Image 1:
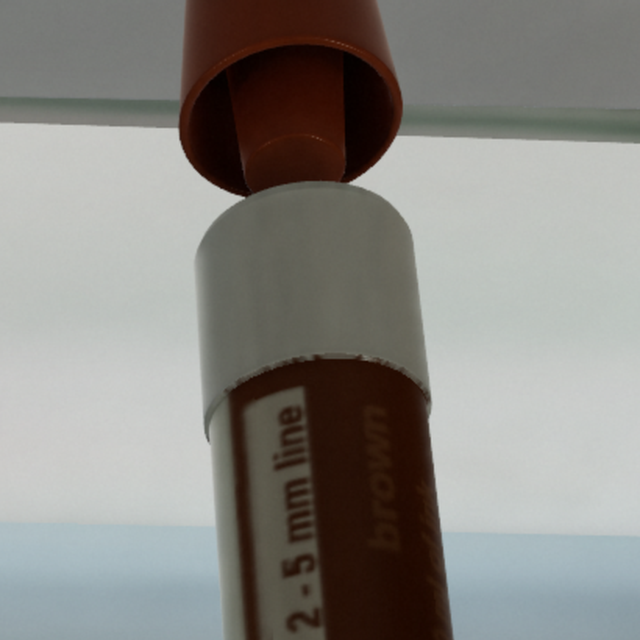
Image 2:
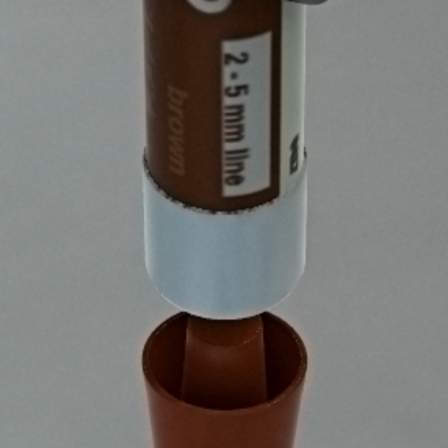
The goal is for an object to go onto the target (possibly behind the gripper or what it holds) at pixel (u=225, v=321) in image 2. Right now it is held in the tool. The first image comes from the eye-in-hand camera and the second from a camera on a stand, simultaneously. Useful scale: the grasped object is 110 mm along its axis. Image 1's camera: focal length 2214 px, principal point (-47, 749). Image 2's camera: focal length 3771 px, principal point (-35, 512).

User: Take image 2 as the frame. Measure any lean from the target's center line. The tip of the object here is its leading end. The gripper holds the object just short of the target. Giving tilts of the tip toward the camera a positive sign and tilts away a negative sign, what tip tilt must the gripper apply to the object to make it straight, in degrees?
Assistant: +4°
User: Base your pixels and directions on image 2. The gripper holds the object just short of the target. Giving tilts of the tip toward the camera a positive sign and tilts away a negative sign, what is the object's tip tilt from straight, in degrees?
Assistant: -4°
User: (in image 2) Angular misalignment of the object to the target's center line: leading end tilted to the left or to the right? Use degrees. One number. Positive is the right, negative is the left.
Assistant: 1
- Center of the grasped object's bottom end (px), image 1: (301, 247)
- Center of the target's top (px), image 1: (295, 172)
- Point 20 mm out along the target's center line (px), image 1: (314, 361)
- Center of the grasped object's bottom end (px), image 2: (225, 265)
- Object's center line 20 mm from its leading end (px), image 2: (225, 134)
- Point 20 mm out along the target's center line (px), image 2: (227, 185)
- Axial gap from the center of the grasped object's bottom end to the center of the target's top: 8.2 mm
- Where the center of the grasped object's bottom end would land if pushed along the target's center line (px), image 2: (224, 320)
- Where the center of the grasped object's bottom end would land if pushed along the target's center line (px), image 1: (293, 171)
